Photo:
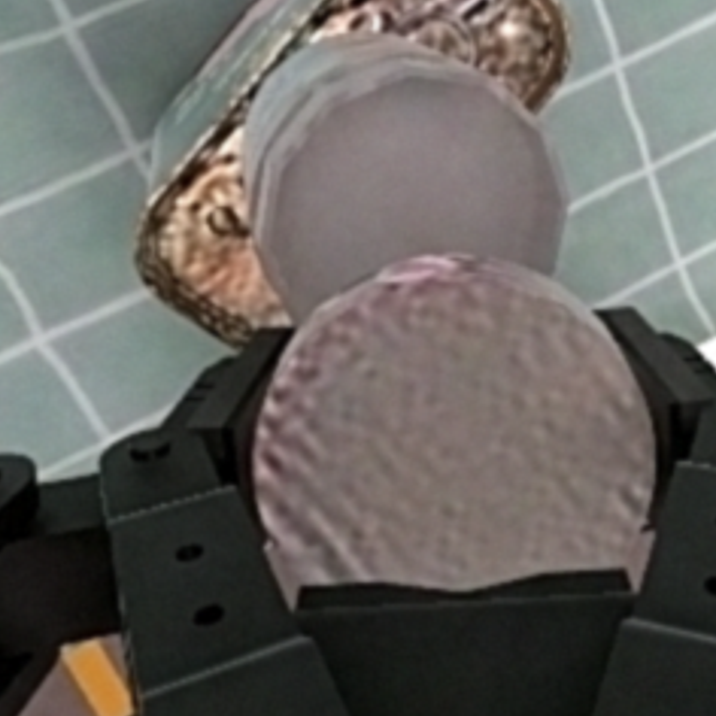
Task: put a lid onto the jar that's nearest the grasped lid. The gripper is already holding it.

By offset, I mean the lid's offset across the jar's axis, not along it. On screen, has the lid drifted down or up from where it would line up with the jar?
Down

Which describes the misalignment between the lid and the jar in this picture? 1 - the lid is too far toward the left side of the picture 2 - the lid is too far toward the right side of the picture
2

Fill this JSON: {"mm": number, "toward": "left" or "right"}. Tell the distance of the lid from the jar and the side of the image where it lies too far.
{"mm": 1.0, "toward": "right"}

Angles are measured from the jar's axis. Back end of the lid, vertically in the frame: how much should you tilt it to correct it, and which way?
4°, down

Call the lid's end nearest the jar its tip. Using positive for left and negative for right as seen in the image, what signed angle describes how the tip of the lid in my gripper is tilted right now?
-15°
